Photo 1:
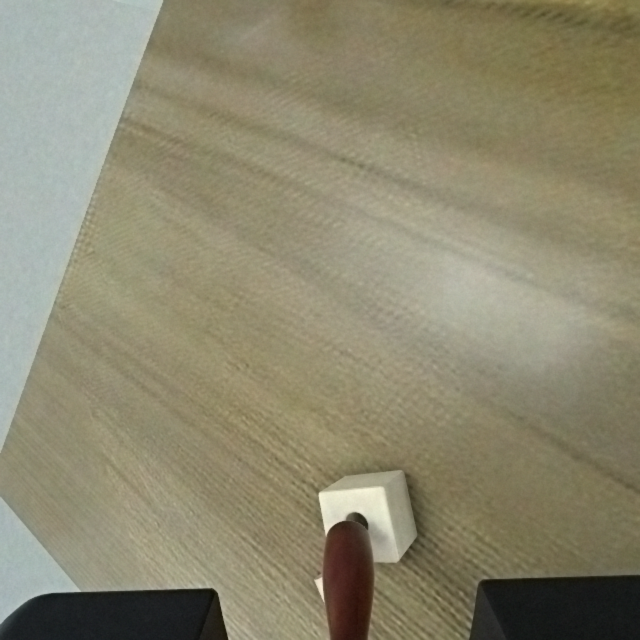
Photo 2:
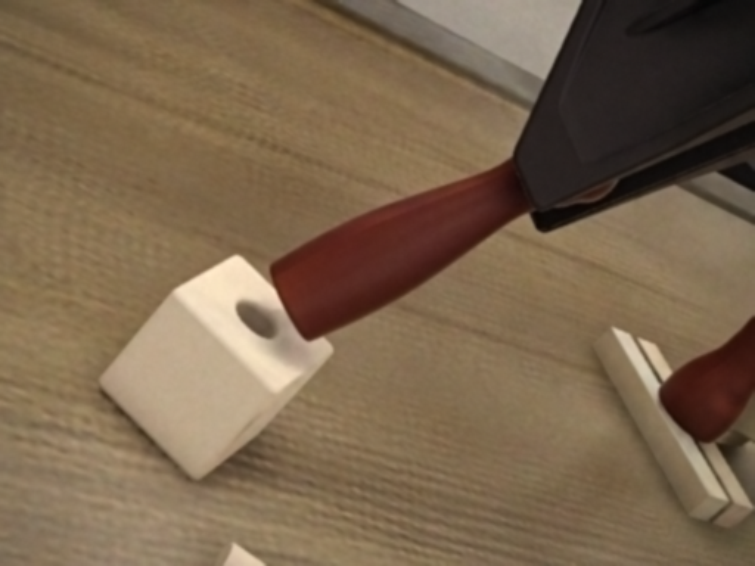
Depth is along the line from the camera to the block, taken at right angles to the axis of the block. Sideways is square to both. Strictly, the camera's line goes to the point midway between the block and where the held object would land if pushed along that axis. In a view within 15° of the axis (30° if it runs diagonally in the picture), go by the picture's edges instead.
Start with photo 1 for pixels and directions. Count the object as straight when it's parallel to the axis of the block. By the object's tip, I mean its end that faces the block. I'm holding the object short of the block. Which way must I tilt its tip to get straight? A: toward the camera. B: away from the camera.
A
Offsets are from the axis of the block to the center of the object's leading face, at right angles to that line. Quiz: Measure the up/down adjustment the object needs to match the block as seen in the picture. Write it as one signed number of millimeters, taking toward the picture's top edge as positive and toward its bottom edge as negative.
+1.6 mm
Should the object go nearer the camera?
Yes
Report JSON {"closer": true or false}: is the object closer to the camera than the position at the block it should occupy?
{"closer": false}
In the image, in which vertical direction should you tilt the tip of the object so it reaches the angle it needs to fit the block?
Down
